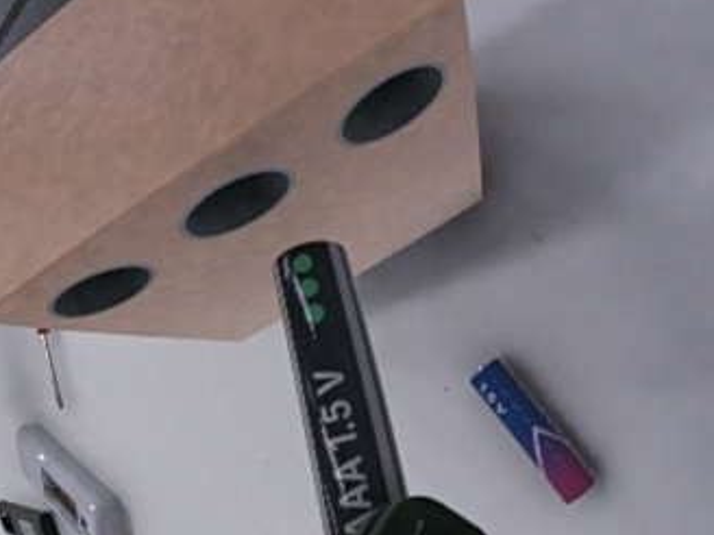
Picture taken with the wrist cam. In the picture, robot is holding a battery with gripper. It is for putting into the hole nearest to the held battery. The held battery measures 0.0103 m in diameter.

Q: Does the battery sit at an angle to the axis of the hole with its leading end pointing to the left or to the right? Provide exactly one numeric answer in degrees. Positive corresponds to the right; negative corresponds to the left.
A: 13

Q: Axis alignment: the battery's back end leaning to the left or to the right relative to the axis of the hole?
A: Left

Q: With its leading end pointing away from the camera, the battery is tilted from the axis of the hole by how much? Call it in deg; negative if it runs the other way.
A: 14
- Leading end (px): (309, 257)
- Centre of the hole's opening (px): (238, 205)
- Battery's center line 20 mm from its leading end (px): (341, 399)
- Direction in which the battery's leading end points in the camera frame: [-0.14, -0.82, 0.55]
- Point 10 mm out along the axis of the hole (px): (269, 266)
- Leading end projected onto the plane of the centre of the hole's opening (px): (271, 188)
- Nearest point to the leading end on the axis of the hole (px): (273, 275)
